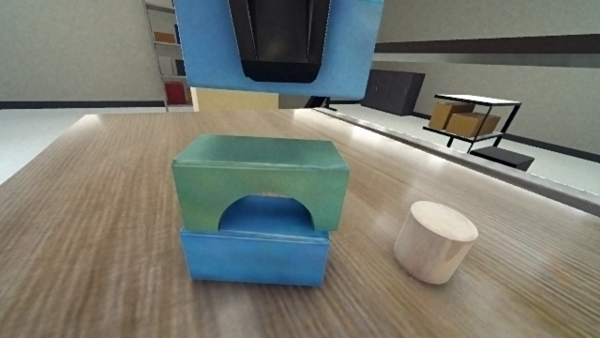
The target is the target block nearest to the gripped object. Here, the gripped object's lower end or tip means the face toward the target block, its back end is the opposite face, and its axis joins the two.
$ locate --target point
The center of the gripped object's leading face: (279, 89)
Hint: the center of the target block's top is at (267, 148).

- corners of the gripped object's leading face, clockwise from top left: (185, 87), (212, 80), (342, 90), (364, 100)
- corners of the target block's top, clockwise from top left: (166, 161), (200, 132), (332, 139), (352, 168)
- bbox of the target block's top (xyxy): [166, 132, 352, 168]
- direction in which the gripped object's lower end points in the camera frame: [-0.08, 0.88, 0.46]
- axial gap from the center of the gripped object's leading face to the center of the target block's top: 21.5 mm
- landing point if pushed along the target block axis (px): (278, 138)
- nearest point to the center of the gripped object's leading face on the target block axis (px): (267, 92)
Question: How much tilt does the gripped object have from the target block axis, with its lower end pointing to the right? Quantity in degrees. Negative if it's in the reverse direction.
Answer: 0
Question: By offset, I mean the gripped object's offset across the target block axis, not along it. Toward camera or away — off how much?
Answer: 12.3 mm away from the camera.
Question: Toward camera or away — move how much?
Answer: 12.3 mm toward the camera.
